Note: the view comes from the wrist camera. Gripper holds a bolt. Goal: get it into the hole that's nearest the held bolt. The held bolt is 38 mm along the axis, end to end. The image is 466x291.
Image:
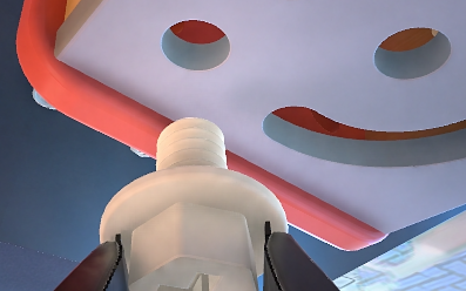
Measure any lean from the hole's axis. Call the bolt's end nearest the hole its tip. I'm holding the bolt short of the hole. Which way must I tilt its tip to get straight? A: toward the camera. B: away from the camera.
A
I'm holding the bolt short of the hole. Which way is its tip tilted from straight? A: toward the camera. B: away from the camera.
B
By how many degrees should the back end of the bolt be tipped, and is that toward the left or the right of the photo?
5°, toward the left.
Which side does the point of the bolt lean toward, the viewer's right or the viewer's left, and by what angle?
The viewer's left, 5°
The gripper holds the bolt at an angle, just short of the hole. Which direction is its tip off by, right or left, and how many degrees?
Left, 5 degrees
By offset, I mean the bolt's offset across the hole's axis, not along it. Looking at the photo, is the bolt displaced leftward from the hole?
No
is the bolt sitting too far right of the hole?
yes
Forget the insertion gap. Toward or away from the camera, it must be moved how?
Toward the camera
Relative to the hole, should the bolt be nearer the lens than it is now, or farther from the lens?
Nearer
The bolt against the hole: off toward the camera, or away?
away
